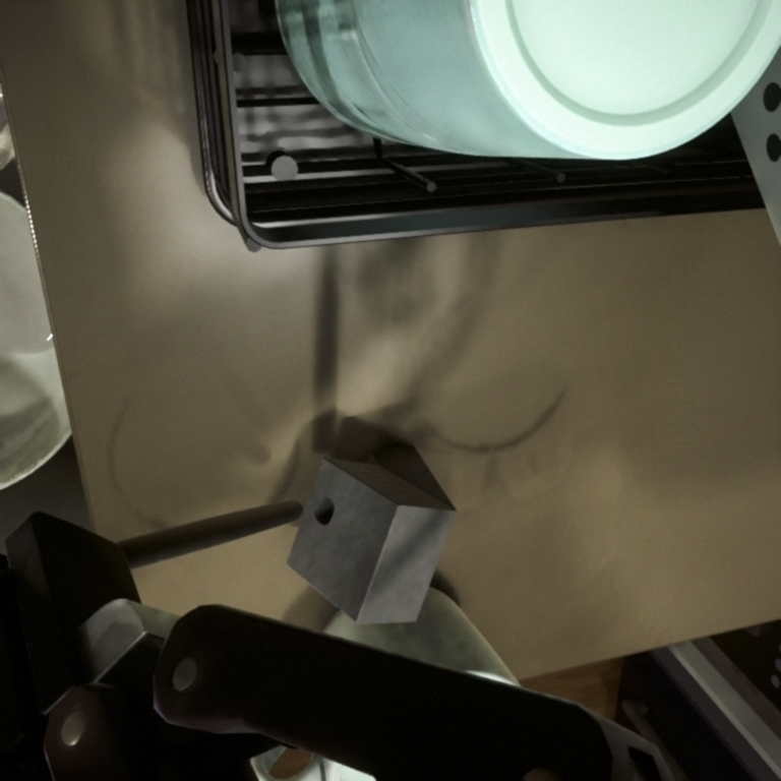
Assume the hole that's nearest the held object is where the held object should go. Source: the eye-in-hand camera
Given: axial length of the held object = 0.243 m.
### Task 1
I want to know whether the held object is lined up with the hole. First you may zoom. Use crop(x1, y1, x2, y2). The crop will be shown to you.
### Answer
crop(180, 410, 340, 570)
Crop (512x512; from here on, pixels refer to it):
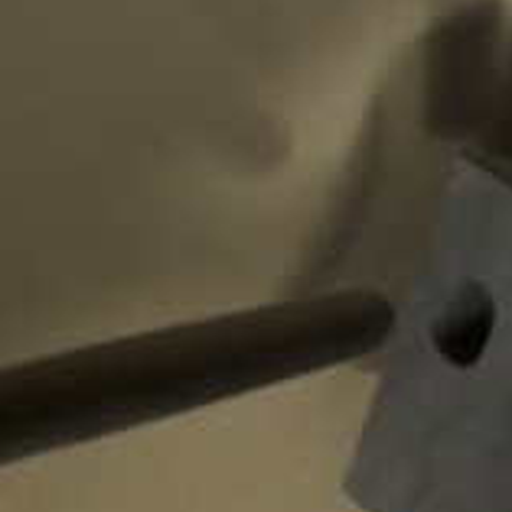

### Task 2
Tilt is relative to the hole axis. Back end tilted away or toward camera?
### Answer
toward

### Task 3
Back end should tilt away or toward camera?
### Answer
away

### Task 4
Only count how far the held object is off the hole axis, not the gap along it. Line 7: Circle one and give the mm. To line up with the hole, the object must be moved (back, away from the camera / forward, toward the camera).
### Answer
Forward, toward the camera, 6.9 mm

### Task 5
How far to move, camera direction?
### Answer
6.9 mm toward the camera.

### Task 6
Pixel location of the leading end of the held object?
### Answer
(363,318)

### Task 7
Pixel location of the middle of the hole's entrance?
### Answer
(462,320)

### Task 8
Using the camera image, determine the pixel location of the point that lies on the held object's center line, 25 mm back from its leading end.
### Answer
(301,335)

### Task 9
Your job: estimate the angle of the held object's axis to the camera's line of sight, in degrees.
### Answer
16

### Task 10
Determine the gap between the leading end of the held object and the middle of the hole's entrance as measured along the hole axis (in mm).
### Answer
9.4

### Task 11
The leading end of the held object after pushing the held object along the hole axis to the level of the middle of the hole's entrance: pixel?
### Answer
(424,323)
